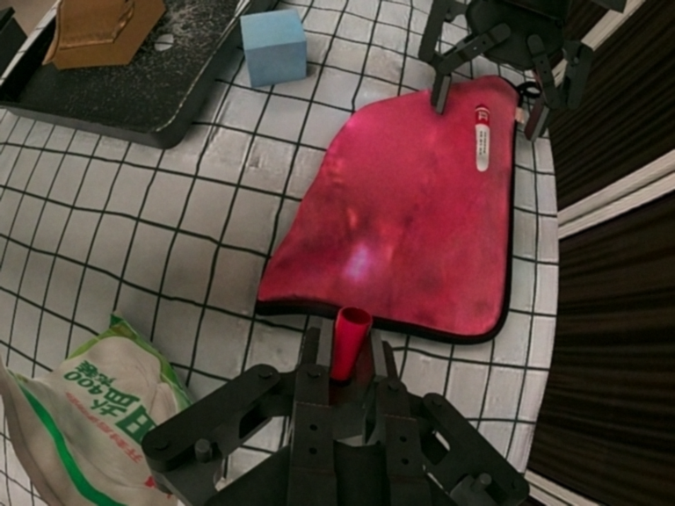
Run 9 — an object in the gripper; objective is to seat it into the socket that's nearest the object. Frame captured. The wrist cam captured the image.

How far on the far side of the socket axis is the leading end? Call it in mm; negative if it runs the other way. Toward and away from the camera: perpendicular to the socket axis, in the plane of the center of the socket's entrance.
0.2
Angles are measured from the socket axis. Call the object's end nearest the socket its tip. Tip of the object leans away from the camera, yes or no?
Yes
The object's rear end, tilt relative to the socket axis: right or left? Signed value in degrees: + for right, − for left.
-1
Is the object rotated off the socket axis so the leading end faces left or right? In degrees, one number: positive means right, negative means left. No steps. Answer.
1
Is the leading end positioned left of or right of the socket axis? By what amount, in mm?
left, 0.2 mm
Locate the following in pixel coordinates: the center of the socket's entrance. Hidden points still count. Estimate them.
(337, 377)
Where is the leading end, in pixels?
(338, 372)
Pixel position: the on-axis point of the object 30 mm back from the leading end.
(352, 327)
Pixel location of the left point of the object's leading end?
(325, 368)
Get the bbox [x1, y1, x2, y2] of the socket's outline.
[321, 367, 352, 386]
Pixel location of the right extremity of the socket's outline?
(351, 381)
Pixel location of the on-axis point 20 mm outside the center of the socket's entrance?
(347, 346)
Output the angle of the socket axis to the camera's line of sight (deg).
55°
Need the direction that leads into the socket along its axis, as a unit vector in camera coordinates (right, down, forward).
[-0.26, 0.93, 0.24]
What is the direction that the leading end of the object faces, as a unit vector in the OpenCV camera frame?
[-0.23, 0.90, 0.36]
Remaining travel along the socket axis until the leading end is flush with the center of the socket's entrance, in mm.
3.1 mm
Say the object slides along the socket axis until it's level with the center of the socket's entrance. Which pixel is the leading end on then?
(336, 376)
